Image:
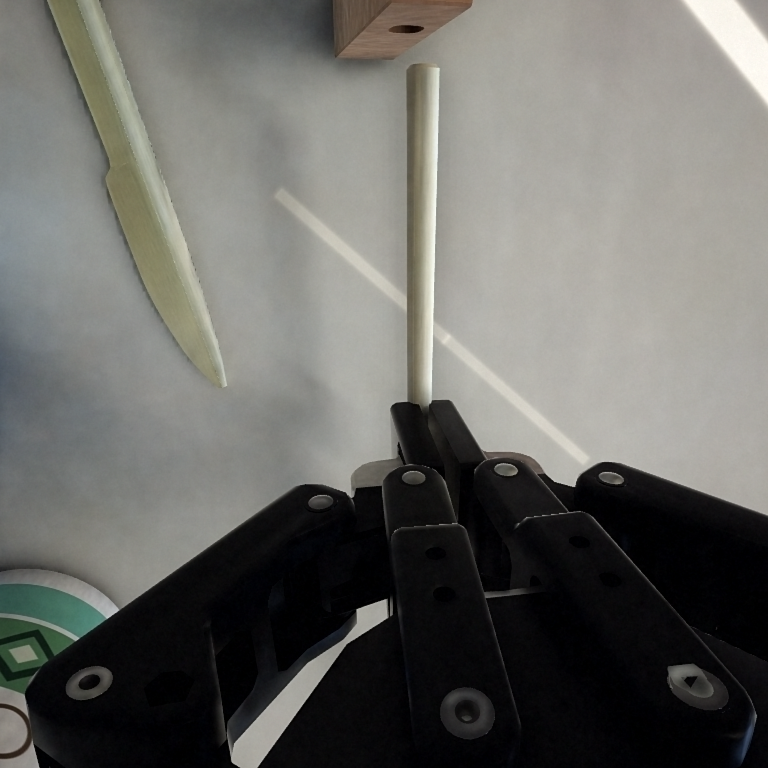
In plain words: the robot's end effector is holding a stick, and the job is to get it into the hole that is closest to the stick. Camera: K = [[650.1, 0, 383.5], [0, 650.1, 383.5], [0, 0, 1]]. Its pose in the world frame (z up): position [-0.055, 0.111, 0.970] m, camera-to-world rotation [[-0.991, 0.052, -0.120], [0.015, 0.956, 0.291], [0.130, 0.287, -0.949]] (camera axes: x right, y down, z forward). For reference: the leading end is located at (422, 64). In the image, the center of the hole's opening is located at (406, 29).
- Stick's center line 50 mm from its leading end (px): (422, 297)
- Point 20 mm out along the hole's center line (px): (406, 129)
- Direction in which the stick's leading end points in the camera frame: [-0.02, -0.94, -0.35]
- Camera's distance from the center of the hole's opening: 15.8 cm
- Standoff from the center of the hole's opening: 7.5 mm
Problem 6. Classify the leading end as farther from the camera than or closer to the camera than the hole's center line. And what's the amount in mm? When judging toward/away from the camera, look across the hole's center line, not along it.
Closer, 3.8 mm
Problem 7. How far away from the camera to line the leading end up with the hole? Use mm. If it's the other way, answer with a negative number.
3.8
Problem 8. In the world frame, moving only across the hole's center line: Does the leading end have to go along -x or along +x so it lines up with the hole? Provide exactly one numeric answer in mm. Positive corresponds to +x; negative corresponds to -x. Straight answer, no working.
2.8
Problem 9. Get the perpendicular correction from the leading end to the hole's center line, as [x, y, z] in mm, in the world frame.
[2.8, 0.0, -4.3]
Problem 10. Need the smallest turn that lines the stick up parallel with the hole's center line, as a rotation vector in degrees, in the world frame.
[4, 0, -1]
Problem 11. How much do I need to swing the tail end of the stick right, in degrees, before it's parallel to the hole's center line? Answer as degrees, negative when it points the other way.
0
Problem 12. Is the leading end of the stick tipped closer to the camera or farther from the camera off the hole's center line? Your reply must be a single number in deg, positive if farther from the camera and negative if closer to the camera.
-4
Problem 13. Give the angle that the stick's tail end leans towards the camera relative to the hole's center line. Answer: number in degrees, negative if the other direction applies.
-4
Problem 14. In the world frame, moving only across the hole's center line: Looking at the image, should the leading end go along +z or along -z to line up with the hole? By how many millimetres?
-z, 4.3 mm
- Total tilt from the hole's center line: 4°
